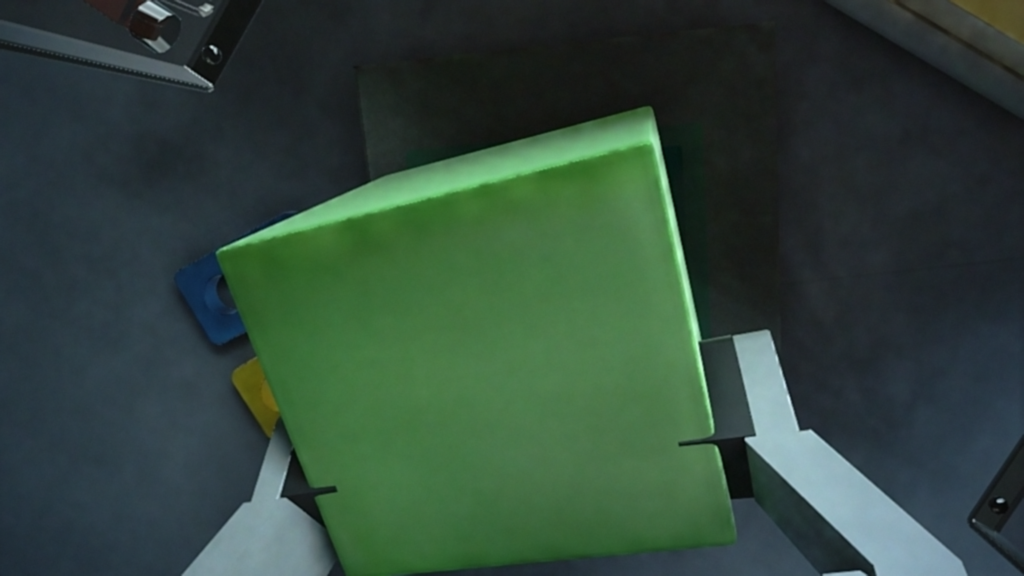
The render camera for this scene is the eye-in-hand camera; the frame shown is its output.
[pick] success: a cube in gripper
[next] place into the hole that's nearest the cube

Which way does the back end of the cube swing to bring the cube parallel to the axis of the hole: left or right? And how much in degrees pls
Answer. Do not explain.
Right, 7°

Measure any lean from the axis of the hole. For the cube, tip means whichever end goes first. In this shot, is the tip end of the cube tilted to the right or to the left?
It's tilted to the right.

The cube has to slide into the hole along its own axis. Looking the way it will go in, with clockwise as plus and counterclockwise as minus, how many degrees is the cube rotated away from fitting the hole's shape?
-9°

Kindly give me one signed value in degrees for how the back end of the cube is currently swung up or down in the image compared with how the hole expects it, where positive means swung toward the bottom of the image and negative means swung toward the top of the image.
+8°

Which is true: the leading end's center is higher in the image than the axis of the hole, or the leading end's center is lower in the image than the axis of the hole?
Higher

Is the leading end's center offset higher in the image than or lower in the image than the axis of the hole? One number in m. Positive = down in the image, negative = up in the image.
-0.0040
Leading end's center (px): x=542, y=265
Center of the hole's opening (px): x=561, y=272
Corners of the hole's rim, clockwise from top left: x=426, y=167, x=681, y=144, x=691, y=373, x=451, y=389
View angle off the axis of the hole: 9°
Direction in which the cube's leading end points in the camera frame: [0.19, -0.32, 0.93]

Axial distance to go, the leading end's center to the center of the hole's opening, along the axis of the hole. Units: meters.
Can't tell exactly when looking along the axis: probably 0.0110 to 0.0290 m. A look from the side would settle it.
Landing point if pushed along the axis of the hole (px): x=544, y=255
